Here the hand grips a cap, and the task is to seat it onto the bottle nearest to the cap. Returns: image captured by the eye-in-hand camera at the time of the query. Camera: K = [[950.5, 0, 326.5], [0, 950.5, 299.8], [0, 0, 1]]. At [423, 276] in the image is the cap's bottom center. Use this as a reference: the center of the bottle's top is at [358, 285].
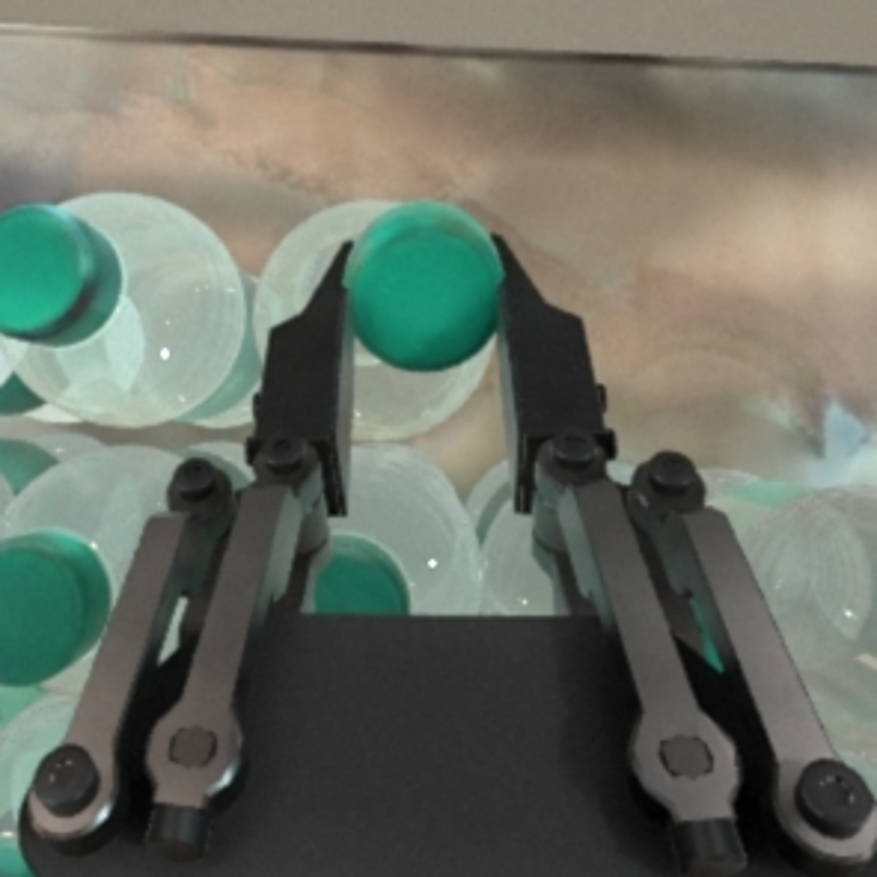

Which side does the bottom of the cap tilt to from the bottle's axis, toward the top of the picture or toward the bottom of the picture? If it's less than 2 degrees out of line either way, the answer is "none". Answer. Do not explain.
up
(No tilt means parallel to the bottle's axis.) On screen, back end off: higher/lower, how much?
Lower, 23°
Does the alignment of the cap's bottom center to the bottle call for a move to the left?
yes
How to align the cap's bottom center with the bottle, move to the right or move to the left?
left
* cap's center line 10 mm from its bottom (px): [423, 288]
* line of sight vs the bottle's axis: 9 degrees
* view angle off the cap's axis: 14 degrees
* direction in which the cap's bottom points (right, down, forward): [0.10, -0.26, 0.96]
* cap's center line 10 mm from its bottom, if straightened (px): [423, 268]
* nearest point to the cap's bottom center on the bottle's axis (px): [356, 278]
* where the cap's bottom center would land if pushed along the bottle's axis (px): [423, 283]
